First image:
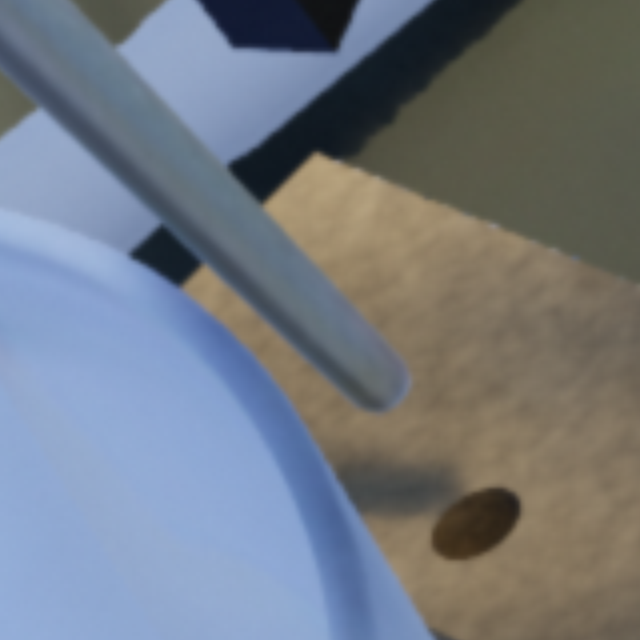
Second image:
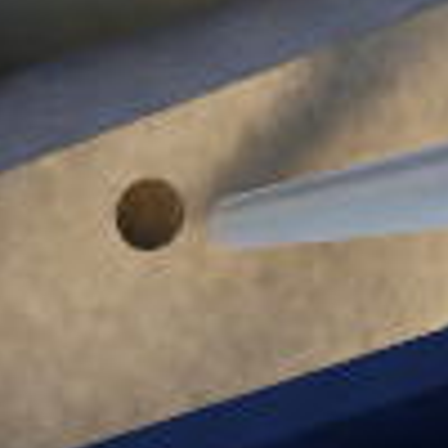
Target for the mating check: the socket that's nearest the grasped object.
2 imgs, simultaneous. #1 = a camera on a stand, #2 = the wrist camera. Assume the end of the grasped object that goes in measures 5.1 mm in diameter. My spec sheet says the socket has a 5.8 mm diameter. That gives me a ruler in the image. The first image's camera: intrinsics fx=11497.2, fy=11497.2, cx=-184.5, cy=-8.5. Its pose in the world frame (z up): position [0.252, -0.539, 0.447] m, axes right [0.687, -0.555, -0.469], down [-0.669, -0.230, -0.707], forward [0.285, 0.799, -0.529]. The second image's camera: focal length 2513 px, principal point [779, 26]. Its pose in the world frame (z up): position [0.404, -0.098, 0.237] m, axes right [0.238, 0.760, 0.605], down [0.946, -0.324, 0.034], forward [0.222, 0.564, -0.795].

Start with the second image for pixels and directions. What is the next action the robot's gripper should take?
Swing the grasped object's back end 9° down in the image and 4° farther from the camera, pivoting on its leading end. Shift the grasped object 0.5 mm down in the image and 2.1 mm closer to the camera. Then push it straight in.
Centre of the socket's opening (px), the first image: [476, 524]
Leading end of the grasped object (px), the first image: [394, 397]
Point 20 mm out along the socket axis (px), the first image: [324, 287]
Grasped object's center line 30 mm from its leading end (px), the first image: [95, 95]
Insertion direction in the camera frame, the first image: [0.47, 0.71, 0.53]
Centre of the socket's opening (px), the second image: [150, 214]
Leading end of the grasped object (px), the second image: [226, 224]
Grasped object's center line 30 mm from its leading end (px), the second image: [407, 193]
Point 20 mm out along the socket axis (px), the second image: [261, 239]
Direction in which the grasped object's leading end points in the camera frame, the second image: [-0.58, 0.13, 0.80]
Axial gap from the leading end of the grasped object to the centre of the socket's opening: 9.3 mm
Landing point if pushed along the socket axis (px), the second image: [176, 213]
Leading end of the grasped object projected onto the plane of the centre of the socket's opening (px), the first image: [463, 505]

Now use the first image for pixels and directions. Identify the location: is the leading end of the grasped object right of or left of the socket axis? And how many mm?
0.0 mm

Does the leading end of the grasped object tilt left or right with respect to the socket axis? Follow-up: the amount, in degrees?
Right, 10°

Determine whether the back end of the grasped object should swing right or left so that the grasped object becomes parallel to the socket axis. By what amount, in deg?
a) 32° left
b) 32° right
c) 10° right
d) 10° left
c

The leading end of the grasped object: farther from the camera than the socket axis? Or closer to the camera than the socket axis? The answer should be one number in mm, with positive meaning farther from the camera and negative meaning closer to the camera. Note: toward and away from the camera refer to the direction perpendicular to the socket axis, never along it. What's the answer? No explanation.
2.2

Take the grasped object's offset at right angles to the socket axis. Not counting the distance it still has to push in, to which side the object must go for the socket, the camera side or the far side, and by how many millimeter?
To the camera side, 2.2 mm.
